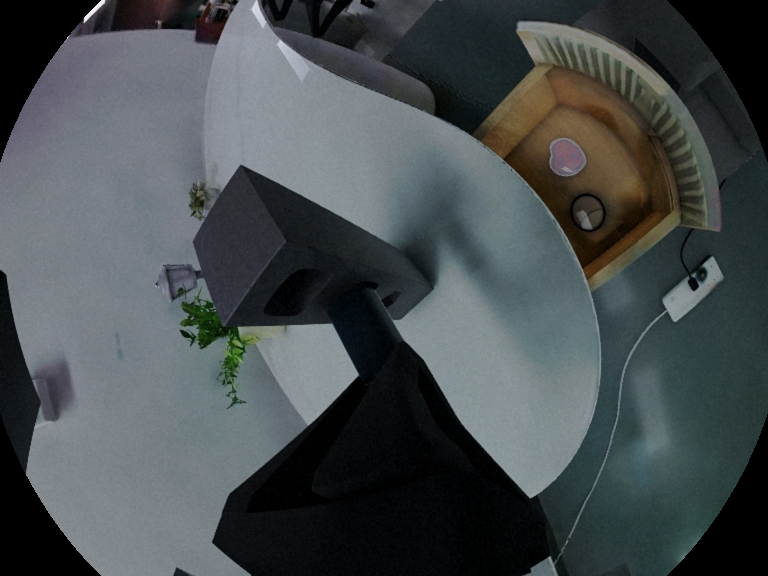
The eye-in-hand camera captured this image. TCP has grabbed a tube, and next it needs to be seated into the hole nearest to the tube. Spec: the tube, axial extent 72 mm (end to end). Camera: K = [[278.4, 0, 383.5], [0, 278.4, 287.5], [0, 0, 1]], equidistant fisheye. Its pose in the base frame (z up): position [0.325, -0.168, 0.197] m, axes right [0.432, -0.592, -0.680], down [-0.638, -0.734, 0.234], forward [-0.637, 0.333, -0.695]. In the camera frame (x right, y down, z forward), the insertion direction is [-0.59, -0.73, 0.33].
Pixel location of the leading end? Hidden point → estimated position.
[350, 301]
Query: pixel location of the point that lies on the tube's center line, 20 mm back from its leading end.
[371, 339]
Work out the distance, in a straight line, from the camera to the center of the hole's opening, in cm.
13.5 cm
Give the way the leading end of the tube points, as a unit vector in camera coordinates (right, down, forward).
[-0.48, -0.81, 0.33]
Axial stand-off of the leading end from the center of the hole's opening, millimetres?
3.2 mm
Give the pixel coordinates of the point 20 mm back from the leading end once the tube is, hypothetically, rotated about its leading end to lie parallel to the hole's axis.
[376, 336]
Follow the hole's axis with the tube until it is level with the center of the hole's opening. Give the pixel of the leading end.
[346, 295]
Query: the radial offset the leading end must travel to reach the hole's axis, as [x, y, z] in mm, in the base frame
[-5.9, 0.0, -7.2]
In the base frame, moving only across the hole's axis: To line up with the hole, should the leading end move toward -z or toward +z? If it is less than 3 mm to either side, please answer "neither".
-z
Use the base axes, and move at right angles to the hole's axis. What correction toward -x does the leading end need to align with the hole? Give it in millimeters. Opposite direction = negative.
5.9
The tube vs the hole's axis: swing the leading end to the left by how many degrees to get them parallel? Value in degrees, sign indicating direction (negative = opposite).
8
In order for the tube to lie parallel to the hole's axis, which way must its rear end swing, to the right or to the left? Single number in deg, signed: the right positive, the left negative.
8
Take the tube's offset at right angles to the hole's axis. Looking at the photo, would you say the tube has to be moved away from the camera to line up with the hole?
Yes
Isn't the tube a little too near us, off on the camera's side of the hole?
Yes
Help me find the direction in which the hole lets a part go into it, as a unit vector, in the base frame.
[0.00, 1.00, 0.00]
